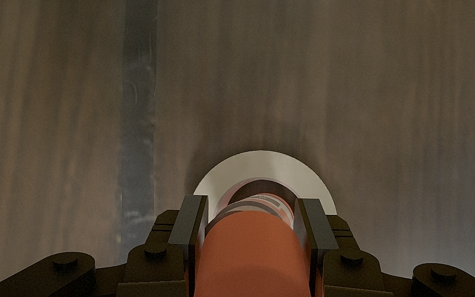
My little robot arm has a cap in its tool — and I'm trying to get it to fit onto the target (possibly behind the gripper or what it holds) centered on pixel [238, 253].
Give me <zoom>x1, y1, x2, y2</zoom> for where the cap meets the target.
<zoom>170, 97, 370, 297</zoom>
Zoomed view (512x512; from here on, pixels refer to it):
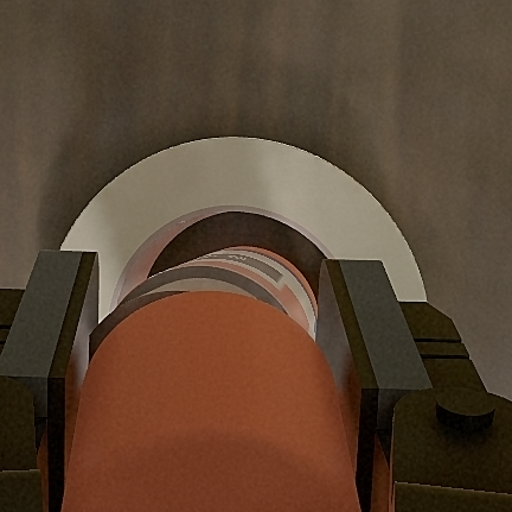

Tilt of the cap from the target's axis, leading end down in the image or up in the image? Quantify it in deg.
19° up

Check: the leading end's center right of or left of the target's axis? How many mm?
4.3 mm right

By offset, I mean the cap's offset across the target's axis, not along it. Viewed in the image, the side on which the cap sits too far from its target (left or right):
Right

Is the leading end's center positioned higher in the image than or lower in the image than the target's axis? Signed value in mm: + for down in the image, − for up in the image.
0.1

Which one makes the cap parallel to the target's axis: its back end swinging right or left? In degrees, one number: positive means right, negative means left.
-6
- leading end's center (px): (208, 410)
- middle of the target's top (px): (175, 399)
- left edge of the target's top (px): (68, 397)
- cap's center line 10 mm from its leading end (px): (209, 458)
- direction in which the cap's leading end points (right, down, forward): [0.02, -0.27, 0.96]

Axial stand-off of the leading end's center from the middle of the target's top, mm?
Hard to tell from nearly end-on: about 0 to 9 mm. A look from the side would settle it.
